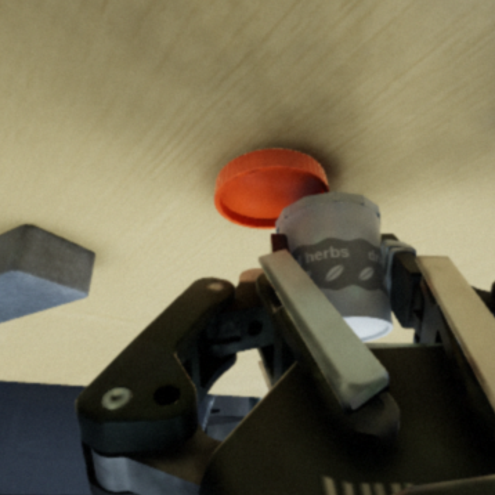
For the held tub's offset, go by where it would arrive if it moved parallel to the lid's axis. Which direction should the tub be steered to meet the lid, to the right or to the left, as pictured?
It should be steered to the left.
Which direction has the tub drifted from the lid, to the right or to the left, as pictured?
It has drifted to the right.
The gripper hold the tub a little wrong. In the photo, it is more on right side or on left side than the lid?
Right side
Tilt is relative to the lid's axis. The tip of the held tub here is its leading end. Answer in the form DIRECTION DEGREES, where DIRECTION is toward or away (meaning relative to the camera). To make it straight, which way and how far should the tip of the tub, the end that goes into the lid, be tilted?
toward 2
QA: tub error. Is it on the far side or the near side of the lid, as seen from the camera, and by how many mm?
Far side, 7.2 mm
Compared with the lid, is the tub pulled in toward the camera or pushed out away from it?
Pushed out
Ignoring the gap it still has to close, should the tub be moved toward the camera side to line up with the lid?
Yes
